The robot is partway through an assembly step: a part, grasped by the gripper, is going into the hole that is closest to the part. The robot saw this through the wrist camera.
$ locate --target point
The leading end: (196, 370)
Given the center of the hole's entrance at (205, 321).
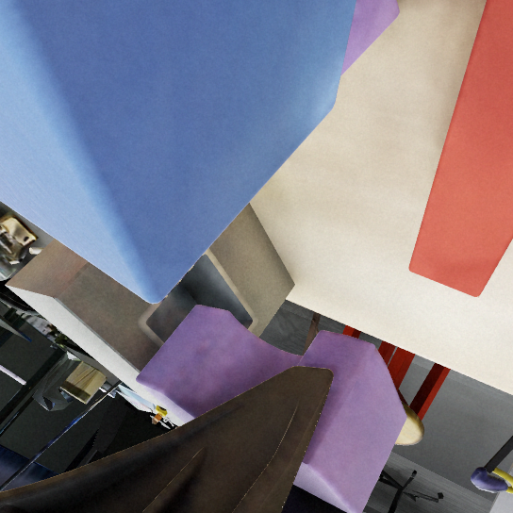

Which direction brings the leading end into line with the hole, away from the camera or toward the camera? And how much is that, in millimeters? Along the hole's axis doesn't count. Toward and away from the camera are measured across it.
Away, 4.2 mm

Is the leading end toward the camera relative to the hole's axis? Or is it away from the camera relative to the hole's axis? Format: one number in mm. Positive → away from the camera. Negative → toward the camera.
-4.2

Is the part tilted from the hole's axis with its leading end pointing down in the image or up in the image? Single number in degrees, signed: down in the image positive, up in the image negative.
-0.7

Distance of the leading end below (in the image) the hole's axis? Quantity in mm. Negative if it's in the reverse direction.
20.0

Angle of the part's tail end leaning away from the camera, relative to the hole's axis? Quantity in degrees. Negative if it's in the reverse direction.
0.6

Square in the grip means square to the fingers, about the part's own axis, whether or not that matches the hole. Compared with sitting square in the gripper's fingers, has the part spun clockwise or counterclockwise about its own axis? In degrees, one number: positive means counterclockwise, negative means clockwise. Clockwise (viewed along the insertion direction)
0.3

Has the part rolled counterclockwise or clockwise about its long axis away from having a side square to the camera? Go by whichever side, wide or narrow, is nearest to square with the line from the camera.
Clockwise
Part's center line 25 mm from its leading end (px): (240, 387)
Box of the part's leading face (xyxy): [132, 302, 245, 434]
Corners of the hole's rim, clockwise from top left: (204, 252), (253, 320), (206, 386), (144, 322)
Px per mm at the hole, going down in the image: 2.4
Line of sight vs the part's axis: 41.1 degrees
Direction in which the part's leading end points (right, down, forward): [-0.76, -0.19, 0.63]
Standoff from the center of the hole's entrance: 7.9 mm
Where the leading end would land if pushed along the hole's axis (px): (184, 366)
